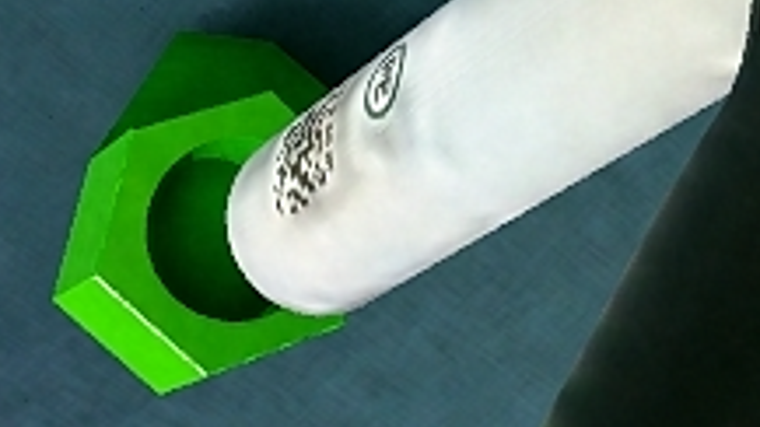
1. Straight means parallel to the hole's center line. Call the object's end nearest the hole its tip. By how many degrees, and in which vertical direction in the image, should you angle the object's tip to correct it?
4° up
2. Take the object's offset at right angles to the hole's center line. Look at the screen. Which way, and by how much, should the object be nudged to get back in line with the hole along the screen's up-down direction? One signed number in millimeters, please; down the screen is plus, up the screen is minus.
-6.5 mm
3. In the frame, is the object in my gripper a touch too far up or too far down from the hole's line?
down
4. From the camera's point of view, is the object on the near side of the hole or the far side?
The far side.
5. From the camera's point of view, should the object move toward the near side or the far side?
Toward the near side.
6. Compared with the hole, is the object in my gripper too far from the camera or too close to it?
It's too far from the camera.
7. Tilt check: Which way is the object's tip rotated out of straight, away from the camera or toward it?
The tip is rotated 7° toward the camera.
